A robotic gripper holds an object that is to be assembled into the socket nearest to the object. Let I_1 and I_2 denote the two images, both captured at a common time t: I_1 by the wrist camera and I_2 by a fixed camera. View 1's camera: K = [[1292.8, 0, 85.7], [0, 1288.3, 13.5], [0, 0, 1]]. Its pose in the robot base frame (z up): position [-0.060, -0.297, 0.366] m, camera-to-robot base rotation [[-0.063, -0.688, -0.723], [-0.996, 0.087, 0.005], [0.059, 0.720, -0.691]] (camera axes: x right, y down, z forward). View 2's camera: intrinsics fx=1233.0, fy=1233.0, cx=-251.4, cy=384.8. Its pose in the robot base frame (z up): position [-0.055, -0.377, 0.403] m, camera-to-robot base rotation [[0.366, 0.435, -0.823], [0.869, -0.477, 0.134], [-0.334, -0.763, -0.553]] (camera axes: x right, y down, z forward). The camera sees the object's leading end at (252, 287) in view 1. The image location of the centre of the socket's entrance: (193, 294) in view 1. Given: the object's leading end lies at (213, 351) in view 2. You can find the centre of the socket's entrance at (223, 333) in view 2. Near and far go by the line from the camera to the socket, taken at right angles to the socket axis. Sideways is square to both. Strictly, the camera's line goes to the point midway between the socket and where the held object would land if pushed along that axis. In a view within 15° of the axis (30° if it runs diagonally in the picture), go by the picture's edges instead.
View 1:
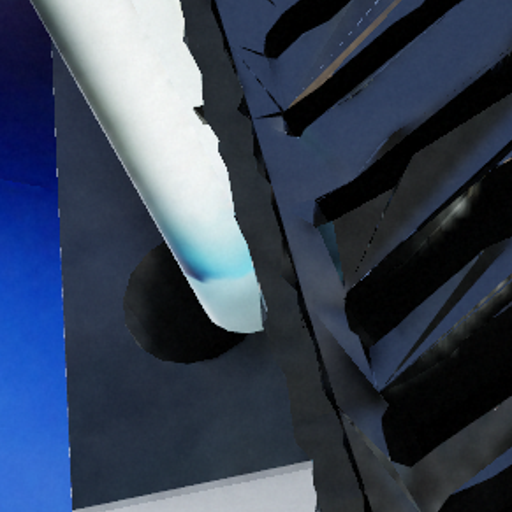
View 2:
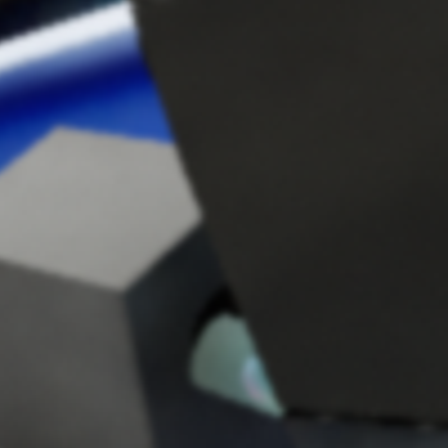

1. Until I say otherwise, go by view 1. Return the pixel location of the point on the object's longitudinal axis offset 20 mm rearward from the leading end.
(176, 139)
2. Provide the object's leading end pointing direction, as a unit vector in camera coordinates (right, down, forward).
[0.36, 0.69, 0.63]
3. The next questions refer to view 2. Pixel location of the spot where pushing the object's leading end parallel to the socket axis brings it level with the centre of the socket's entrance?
(193, 345)
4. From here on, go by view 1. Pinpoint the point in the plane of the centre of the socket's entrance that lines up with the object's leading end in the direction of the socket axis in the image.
(260, 302)
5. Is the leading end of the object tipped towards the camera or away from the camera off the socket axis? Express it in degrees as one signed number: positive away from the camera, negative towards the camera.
-4
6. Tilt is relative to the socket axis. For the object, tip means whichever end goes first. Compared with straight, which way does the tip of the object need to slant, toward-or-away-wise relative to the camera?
Away from the camera
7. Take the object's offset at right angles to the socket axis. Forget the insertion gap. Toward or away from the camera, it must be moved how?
Away from the camera
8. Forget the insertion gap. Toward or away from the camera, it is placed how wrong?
Too much toward the camera
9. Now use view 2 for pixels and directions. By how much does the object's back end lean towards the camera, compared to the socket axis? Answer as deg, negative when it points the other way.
-3
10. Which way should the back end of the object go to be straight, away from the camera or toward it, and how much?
Toward the camera, 3 degrees.
